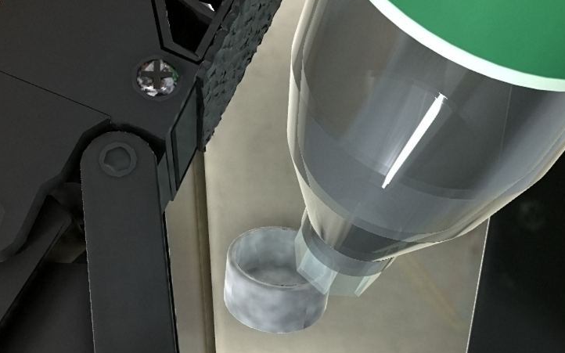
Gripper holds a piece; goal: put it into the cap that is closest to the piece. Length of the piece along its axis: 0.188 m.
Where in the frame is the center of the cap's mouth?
[281, 256]

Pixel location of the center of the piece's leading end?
[336, 258]

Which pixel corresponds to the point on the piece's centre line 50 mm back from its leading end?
[404, 133]

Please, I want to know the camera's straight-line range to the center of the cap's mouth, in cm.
20.6 cm

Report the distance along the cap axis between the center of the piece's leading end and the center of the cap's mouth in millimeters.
6.8 mm

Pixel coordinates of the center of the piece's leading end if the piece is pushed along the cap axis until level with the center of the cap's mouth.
[332, 278]

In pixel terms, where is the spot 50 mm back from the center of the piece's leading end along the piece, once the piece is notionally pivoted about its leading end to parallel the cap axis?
[369, 82]

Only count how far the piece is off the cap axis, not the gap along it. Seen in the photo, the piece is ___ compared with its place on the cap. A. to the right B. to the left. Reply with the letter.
A

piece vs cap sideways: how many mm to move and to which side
14.5 mm, left

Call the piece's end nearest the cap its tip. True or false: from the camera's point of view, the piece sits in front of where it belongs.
True

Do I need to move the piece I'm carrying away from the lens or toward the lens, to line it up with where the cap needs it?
I need to move it away from the lens.

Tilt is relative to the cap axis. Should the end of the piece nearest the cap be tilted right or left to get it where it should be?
right

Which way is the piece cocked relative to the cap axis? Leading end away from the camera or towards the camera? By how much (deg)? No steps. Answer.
Away, 19°

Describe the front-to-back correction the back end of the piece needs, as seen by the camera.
Leaning away from the camera
